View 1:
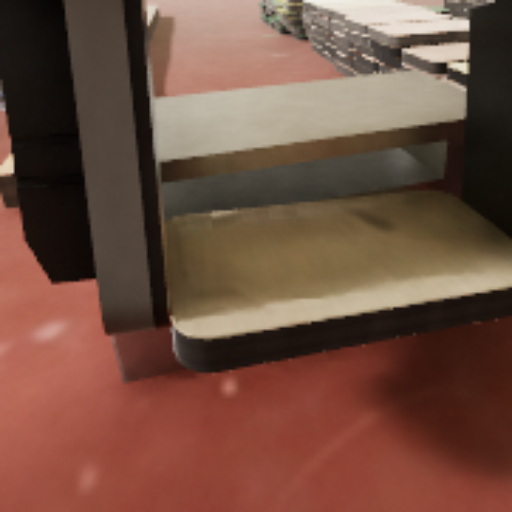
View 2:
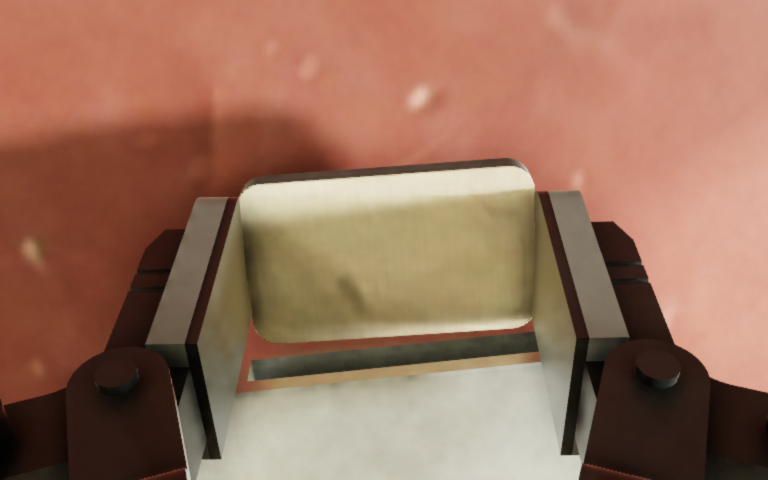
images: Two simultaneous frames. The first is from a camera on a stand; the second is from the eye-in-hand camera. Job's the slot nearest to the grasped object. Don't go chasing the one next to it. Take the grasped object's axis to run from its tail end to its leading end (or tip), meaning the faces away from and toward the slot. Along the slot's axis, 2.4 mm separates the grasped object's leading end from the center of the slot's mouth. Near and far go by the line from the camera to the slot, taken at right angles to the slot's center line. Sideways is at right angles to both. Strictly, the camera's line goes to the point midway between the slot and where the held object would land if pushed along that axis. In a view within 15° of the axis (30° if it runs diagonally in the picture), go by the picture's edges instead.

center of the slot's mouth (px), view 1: (308, 182)
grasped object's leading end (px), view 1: (312, 214)
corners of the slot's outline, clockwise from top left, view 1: (143, 186), (447, 140), (443, 178), (151, 228)
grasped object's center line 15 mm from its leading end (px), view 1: (347, 262)
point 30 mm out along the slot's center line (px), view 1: (391, 286)
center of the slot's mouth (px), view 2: (397, 355)
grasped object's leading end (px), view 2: (395, 330)
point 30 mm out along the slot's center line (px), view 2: (382, 185)
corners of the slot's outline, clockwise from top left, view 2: (250, 360), (540, 330), (549, 350), (247, 381)
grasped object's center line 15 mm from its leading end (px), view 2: (389, 249)
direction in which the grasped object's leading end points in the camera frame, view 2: [0.08, 0.93, 0.37]
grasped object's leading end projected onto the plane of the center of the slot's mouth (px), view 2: (396, 342)
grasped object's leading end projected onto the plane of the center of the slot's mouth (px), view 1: (308, 208)

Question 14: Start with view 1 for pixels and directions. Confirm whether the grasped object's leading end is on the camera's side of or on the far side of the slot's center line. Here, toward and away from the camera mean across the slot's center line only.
far side

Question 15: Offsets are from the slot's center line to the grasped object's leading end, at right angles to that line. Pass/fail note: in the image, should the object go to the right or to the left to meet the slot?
To the right

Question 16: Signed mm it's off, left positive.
3 mm

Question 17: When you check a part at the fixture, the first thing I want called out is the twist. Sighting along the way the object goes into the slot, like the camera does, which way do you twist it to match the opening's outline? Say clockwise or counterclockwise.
counterclockwise
